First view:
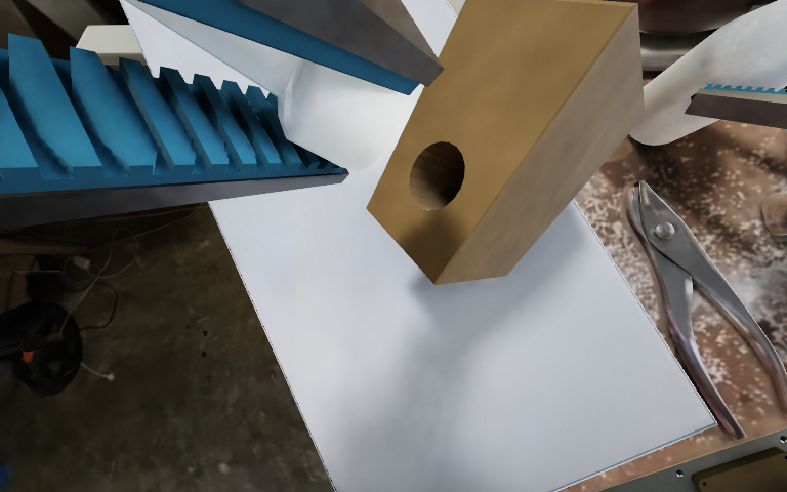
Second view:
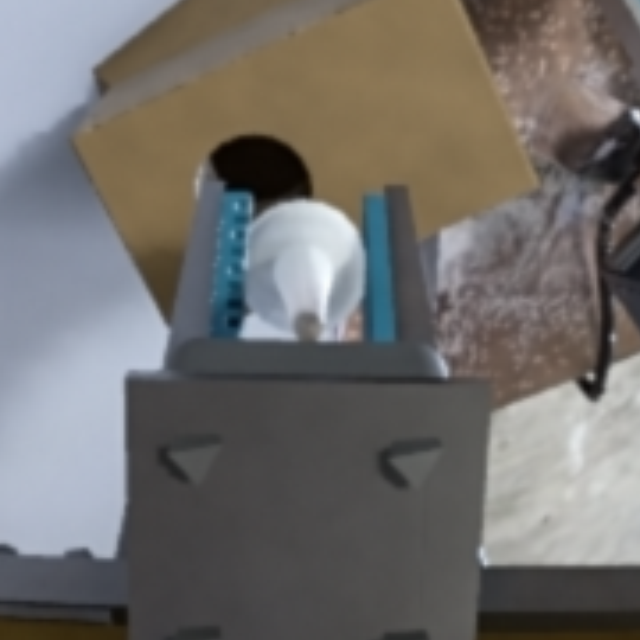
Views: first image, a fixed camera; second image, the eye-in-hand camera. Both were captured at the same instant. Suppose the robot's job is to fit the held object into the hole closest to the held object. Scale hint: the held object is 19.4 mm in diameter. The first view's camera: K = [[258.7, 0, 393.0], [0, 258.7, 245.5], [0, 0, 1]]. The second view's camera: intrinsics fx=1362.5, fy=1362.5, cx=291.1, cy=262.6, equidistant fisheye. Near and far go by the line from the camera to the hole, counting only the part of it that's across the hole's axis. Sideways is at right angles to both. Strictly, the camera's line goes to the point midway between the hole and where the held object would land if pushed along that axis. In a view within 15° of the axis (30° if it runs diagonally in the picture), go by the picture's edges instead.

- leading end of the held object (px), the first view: (371, 124)
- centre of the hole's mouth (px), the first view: (434, 176)
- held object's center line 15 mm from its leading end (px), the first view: (295, 75)
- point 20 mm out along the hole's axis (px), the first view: (387, 159)
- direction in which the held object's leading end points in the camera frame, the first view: [0.74, 0.22, 0.63]
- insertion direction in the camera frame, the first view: [0.71, 0.03, 0.70]
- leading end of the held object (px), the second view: (301, 262)
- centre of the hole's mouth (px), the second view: (254, 190)
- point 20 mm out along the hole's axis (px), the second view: (249, 220)
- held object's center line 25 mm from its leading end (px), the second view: (303, 280)
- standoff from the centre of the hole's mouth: 33.1 mm
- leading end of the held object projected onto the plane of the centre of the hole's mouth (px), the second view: (303, 207)
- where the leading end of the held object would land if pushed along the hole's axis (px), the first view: (460, 166)
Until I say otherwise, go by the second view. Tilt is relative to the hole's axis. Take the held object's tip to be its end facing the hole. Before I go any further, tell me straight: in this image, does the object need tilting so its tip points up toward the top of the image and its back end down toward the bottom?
Yes
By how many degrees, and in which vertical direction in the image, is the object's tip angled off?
12° down
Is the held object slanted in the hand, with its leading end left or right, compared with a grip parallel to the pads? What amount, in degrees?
0 deg
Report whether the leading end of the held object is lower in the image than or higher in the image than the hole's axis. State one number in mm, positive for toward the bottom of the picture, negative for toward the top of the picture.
+3.1
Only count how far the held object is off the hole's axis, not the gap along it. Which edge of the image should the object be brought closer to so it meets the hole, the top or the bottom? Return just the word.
top
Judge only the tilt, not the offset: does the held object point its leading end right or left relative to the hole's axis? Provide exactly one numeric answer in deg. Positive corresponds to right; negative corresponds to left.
-1
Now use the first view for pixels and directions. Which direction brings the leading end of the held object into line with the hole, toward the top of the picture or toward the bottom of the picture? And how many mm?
5.4 mm down
